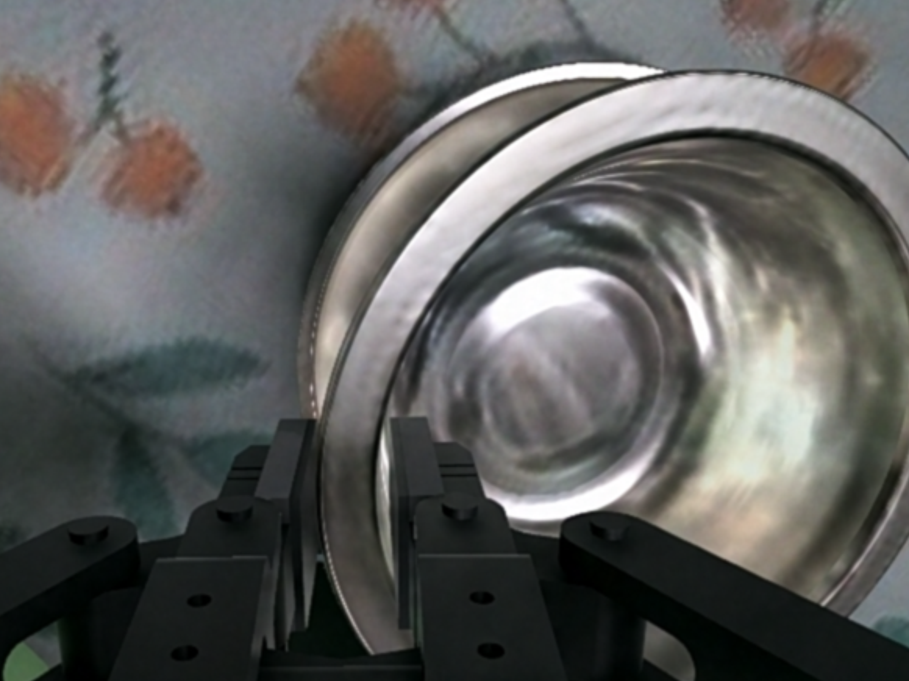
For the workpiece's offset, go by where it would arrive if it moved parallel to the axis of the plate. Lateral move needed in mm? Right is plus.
10 mm

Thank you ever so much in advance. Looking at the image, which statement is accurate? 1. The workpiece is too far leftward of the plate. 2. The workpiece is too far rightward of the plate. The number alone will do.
1

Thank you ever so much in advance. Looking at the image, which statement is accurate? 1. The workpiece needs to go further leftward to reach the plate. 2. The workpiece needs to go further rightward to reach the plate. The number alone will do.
2

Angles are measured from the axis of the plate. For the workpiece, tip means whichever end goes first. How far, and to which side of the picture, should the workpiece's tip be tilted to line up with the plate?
8° to the right

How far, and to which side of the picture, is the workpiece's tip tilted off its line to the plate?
8° to the left

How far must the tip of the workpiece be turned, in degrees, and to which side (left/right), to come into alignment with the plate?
8 degrees, right

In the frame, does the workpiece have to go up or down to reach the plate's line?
It has to go up in the frame.

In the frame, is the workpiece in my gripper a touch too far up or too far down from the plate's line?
down

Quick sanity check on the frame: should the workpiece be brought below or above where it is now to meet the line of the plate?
Above

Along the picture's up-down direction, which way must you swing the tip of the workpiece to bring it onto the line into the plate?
Downward

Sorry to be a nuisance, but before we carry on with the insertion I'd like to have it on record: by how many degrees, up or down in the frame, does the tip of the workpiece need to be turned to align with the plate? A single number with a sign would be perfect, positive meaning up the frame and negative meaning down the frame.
-3°
